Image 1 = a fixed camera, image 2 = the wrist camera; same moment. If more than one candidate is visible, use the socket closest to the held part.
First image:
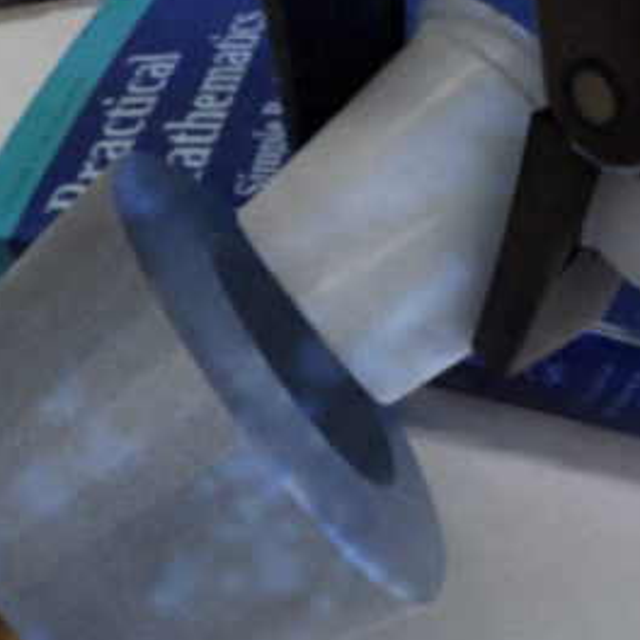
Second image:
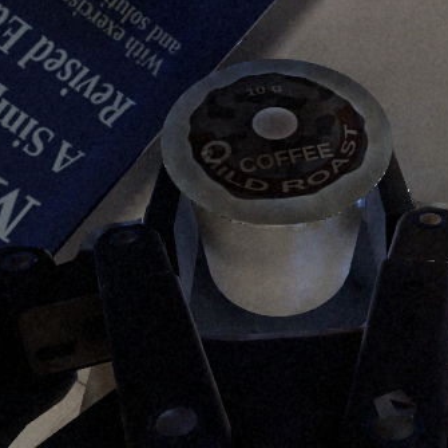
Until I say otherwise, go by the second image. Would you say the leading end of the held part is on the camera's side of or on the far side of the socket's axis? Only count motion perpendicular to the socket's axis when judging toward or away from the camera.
camera's side

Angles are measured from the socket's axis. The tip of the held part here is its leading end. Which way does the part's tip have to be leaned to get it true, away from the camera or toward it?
Away

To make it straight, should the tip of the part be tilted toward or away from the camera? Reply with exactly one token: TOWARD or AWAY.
AWAY

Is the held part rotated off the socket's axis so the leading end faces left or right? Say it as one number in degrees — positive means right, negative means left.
3.7

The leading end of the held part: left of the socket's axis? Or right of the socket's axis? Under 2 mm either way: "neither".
left

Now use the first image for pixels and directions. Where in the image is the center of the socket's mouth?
[312, 353]

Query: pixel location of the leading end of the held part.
[313, 308]

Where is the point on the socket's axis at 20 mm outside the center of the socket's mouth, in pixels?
[417, 276]

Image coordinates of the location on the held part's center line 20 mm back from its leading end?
[413, 228]

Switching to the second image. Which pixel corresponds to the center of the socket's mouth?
[301, 263]

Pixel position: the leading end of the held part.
[279, 256]

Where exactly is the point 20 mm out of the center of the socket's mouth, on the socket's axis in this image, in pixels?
[306, 218]

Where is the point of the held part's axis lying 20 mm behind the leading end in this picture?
[278, 207]

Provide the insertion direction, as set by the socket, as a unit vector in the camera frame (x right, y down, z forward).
[-0.06, 0.63, 0.77]

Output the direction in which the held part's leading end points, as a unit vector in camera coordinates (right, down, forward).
[0.00, 0.66, 0.75]

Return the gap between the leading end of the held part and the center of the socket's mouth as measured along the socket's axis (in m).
0.0039

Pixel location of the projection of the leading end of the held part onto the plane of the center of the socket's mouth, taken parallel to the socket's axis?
[278, 264]

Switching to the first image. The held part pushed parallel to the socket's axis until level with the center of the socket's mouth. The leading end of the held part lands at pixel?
[294, 322]

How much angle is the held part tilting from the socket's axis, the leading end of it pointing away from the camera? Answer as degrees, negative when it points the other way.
-3.6

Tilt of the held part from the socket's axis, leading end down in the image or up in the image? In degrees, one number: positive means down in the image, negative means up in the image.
1.9
